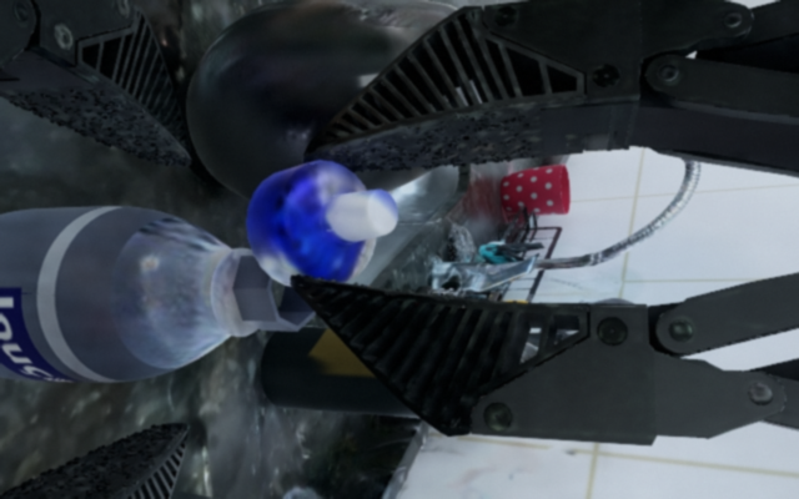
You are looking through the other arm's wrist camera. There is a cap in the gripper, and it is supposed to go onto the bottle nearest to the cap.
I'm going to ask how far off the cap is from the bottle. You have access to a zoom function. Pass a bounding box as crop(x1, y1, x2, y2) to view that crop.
crop(110, 20, 470, 380)
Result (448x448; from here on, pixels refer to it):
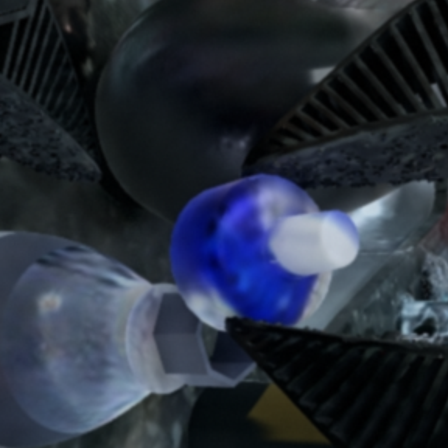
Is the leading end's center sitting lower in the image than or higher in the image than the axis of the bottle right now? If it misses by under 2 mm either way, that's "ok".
Higher
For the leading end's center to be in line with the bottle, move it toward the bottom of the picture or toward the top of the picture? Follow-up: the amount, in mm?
15 mm down
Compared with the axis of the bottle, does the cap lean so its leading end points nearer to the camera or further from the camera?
Further
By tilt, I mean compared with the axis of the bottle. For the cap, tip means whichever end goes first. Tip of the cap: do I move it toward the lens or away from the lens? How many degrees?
Toward the lens, 15°
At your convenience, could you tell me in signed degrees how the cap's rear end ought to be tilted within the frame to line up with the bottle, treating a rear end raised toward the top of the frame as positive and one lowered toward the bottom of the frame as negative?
-4°
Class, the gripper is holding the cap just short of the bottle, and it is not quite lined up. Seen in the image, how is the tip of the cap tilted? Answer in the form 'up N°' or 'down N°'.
down 4°
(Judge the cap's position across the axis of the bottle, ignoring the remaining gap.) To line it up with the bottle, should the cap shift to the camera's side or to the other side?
the other side
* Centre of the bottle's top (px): (232, 331)
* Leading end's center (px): (231, 259)
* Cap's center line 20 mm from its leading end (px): (299, 246)
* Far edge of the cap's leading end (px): (286, 259)
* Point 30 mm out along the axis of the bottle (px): (353, 329)
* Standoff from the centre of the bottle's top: 8 mm
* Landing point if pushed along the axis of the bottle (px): (200, 262)
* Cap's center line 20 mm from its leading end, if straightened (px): (317, 254)
